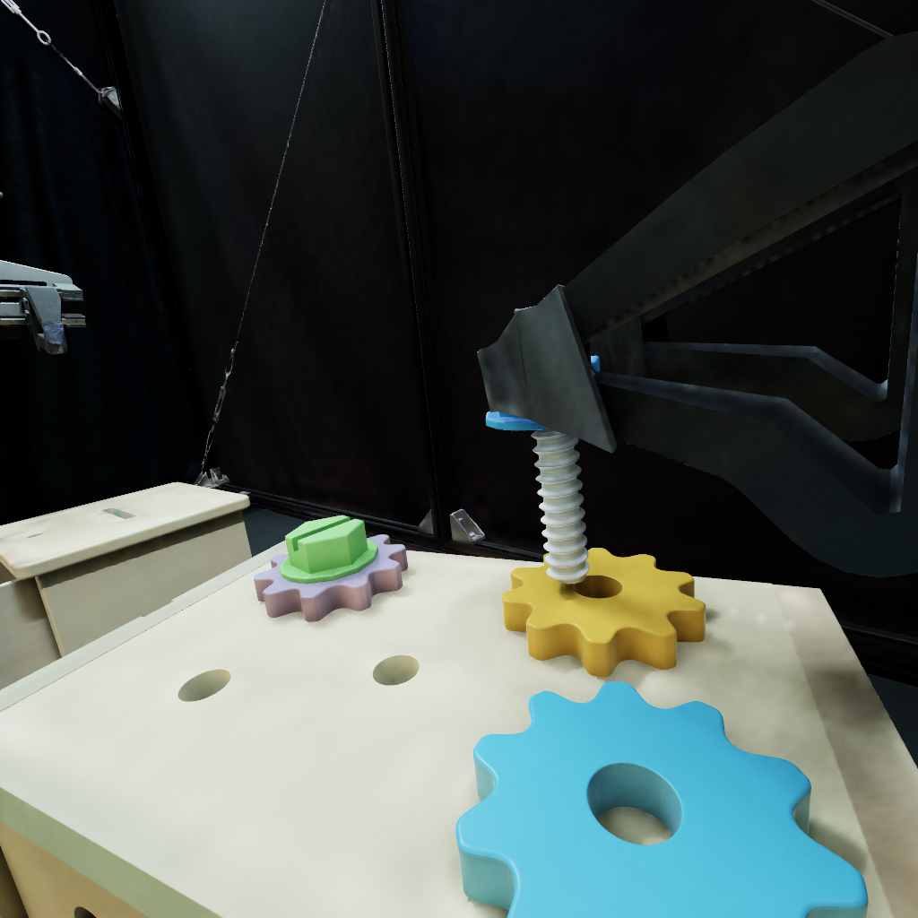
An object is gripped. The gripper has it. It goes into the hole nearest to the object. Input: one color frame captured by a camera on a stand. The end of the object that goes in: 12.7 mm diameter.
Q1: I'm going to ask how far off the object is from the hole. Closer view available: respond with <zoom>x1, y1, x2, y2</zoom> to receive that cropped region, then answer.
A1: <zoom>430, 430, 680, 680</zoom>
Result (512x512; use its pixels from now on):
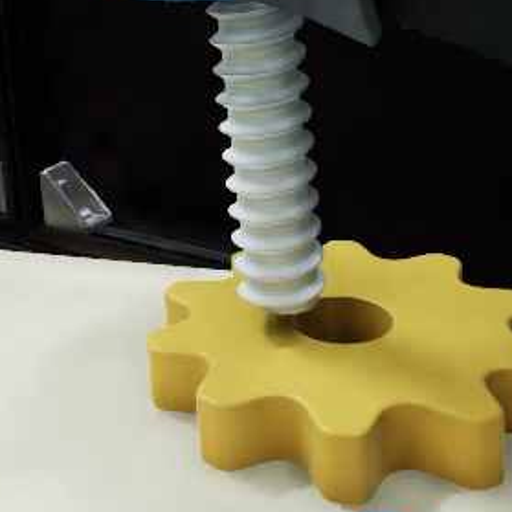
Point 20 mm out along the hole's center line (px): (334, 181)
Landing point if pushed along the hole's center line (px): (279, 322)

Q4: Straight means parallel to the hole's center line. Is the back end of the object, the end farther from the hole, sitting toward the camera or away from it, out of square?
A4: Toward the camera
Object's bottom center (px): (277, 298)
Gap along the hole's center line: 3.7 mm
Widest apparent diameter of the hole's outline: 102 px
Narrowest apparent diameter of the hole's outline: 47 px
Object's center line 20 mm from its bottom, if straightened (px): (269, 160)
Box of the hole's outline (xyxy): [291, 296, 392, 343]
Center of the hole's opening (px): (341, 318)

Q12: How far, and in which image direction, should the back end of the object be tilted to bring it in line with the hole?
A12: 2° to the right

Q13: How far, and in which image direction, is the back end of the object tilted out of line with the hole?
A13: 2° to the left
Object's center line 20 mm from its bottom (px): (264, 163)
